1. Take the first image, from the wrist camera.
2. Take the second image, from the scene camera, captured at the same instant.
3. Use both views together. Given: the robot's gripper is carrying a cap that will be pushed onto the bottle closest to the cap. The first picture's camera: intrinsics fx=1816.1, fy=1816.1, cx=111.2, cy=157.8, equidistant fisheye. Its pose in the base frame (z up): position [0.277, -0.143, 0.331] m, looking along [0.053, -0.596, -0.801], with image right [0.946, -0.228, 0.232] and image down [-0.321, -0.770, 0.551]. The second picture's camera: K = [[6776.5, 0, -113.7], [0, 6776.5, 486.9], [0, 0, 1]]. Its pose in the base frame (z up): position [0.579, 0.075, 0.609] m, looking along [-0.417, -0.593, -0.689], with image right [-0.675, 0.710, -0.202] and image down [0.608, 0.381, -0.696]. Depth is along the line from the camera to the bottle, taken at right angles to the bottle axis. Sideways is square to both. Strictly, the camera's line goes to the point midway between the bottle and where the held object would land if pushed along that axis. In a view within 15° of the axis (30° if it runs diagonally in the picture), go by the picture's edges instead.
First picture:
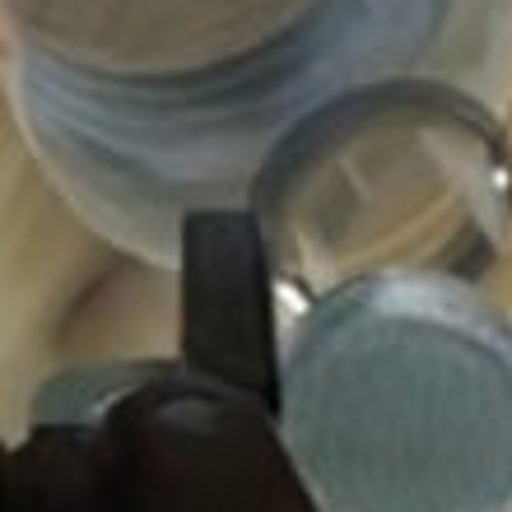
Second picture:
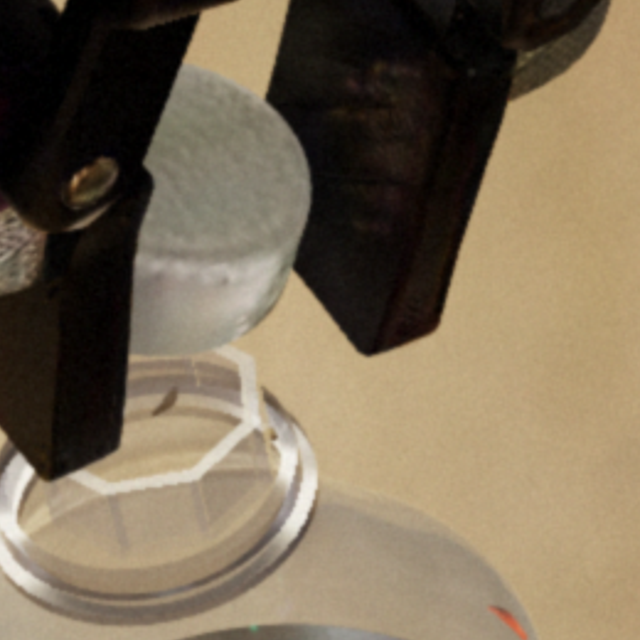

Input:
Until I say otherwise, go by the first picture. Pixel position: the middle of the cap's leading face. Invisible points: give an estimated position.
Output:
(397, 394)
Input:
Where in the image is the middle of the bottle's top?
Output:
(420, 261)
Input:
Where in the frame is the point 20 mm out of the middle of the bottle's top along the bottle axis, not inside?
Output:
(499, 393)
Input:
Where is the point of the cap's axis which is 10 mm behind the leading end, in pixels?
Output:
(418, 445)
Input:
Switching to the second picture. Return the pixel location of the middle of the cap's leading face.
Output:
(142, 242)
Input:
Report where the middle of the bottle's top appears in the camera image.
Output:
(144, 408)
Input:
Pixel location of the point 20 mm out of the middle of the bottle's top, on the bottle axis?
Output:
(103, 243)
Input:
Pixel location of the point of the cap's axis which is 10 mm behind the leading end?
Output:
(156, 166)
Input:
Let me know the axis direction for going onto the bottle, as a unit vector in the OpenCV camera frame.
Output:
[0.20, 0.70, 0.69]
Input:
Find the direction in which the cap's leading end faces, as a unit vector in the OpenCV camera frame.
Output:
[-0.09, 0.62, 0.78]
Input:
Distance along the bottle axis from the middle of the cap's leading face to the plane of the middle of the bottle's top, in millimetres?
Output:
11.9 mm
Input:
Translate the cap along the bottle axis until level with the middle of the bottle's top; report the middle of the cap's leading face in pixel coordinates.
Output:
(165, 339)
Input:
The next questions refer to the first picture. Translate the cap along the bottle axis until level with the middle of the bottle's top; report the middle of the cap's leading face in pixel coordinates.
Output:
(355, 316)
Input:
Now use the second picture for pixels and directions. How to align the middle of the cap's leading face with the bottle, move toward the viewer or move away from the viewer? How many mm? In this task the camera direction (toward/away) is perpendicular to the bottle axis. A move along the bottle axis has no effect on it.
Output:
7.9 mm toward
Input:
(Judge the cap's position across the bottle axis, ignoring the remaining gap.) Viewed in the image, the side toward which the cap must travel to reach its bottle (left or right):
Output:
Left
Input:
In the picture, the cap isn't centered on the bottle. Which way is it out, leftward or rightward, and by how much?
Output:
Rightward, 3.3 mm
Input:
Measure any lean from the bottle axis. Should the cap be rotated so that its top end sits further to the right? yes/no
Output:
no
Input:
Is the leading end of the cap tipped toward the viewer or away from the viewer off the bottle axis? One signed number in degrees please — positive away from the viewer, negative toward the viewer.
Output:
9
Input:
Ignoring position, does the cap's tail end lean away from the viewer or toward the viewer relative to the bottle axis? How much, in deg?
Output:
9 deg toward
